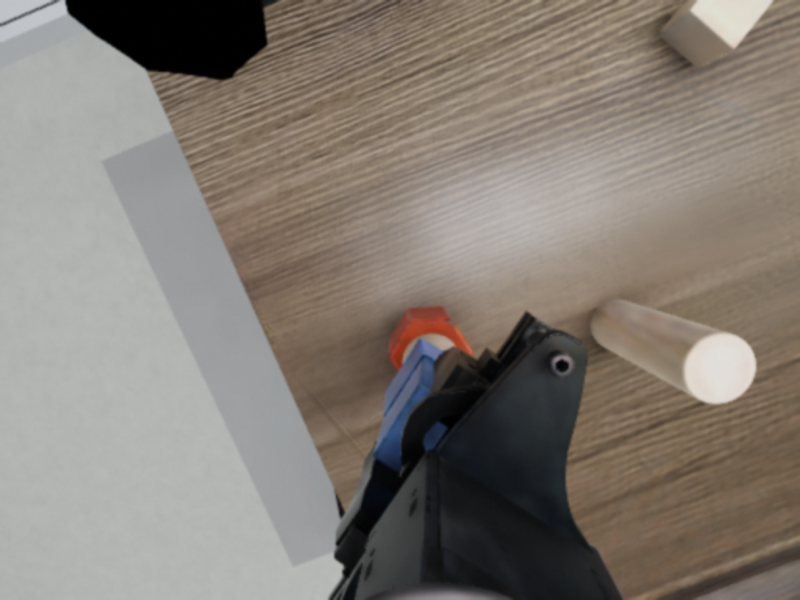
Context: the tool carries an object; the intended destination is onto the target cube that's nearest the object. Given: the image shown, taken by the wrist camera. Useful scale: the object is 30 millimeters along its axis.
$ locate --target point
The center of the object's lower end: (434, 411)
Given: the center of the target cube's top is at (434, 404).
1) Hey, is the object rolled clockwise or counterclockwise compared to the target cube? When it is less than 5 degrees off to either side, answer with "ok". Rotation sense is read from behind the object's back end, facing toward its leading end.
ok
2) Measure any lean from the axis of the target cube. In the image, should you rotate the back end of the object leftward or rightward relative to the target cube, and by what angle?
Rightward, 4°
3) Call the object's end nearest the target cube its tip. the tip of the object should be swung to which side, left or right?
left
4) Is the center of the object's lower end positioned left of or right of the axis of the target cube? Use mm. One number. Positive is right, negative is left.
-0.5
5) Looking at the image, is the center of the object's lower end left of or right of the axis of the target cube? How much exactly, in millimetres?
left, 0.5 mm
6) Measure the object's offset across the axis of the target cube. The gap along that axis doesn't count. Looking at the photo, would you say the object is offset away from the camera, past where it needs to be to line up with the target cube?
Yes
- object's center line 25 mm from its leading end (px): (434, 438)
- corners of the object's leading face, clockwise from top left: (422, 358), (489, 400), (446, 463), (381, 421)
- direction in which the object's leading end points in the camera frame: [0.07, -0.12, 0.99]
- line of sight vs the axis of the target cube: 20 degrees
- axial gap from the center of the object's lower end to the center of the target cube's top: 3.1 mm
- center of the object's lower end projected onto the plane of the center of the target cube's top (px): (434, 408)
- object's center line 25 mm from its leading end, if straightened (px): (441, 439)
